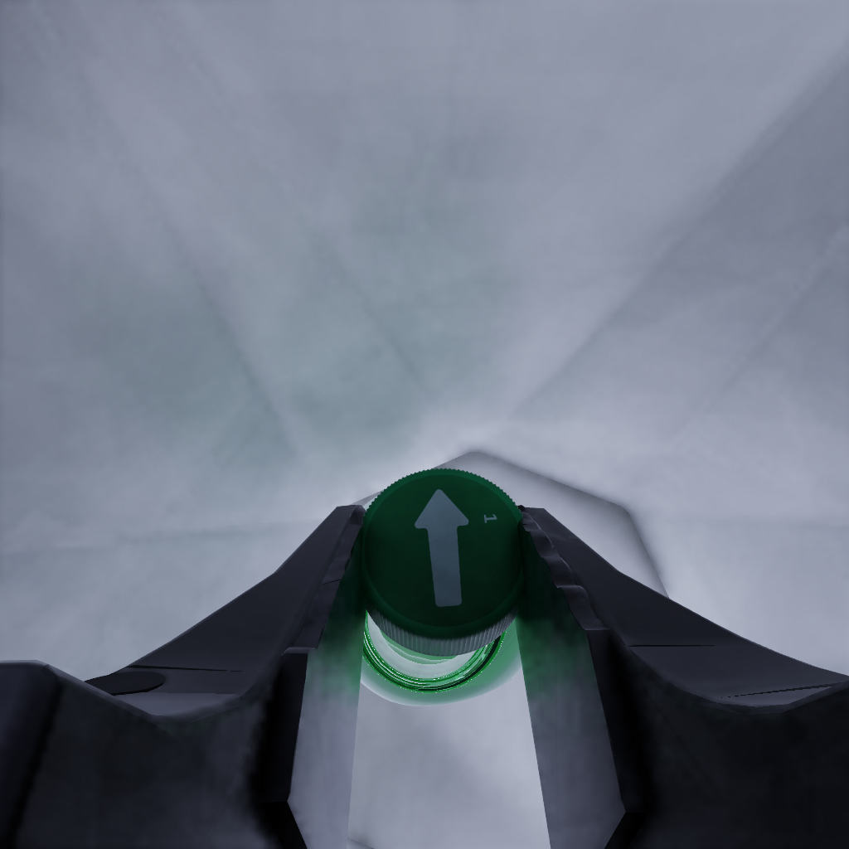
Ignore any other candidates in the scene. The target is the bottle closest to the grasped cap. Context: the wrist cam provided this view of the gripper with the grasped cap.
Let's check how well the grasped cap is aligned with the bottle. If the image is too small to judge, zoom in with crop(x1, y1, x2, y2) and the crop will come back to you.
crop(290, 390, 640, 740)
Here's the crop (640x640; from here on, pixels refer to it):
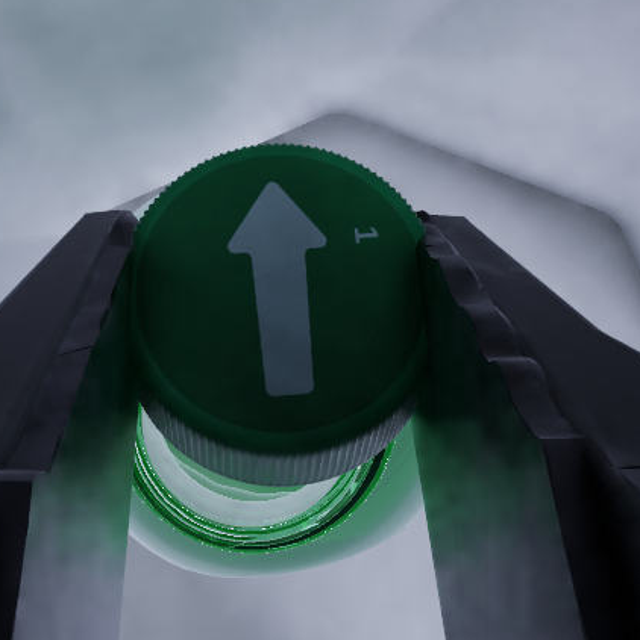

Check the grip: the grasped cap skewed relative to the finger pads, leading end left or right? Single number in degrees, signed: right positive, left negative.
-1

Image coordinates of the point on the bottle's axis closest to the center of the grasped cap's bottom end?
[245, 425]

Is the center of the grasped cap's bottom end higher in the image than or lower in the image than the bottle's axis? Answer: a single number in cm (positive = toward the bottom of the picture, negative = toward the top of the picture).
-0.90

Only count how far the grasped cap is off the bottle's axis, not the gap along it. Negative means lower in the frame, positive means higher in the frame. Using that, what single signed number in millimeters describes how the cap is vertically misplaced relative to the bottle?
+9.0 mm

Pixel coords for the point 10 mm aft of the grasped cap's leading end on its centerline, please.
[280, 297]

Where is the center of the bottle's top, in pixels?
[248, 417]

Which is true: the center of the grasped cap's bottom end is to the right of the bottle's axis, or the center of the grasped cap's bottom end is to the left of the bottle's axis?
Right

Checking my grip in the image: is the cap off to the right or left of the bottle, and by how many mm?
Right, 3.2 mm

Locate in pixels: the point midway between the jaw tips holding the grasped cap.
[276, 196]

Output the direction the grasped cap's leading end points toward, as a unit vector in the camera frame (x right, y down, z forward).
[0.00, 0.47, 0.88]

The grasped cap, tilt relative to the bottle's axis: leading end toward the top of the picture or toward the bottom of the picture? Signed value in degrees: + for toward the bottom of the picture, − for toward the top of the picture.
20

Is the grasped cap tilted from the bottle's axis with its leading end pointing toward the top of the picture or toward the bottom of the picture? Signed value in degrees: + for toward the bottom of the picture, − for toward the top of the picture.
20

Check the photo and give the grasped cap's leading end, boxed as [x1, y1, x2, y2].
[124, 188, 434, 488]

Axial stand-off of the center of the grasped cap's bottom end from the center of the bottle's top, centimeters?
Can't tell exactly when looking along the axis: probably 0.40 to 2.00 cm. A look from the side would settle it.

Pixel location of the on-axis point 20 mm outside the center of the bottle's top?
[240, 440]

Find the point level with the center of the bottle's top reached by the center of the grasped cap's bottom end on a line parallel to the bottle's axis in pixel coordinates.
[280, 327]

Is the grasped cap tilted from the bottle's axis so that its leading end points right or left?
Left

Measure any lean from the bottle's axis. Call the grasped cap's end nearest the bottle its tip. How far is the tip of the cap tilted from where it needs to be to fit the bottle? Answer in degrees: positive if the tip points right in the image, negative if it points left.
-2°

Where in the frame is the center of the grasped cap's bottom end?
[278, 330]
